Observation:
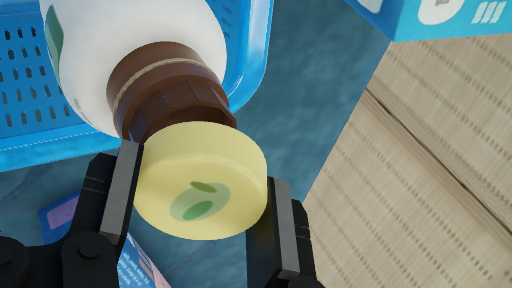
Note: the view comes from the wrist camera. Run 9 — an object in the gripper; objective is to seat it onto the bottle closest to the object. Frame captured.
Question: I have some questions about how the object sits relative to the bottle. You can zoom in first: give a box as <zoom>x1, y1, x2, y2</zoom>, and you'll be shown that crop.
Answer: <zoom>90, 50, 300, 260</zoom>
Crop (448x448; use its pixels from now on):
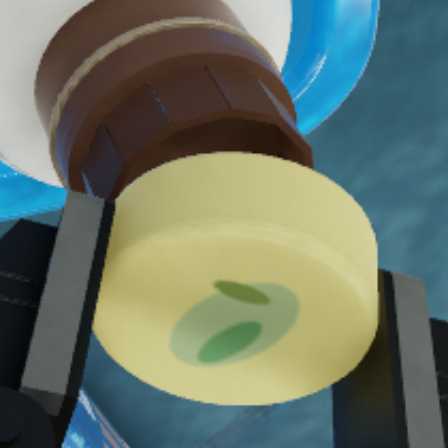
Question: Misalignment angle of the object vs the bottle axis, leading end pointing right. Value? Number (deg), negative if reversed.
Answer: 24
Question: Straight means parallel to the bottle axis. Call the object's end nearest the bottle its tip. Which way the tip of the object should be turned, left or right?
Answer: It should be turned to the left.
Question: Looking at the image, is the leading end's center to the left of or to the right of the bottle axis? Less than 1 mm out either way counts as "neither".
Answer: neither
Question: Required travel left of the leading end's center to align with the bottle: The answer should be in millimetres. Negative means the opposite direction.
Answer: 0.4
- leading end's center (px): (240, 246)
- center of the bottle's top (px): (212, 201)
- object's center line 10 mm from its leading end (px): (235, 299)
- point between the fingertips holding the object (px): (229, 303)
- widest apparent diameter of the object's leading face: 274 px
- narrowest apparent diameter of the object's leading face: 183 px
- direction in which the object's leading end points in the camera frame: [0.00, -0.71, 0.70]
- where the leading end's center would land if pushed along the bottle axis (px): (215, 200)
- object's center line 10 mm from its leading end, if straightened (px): (265, 291)
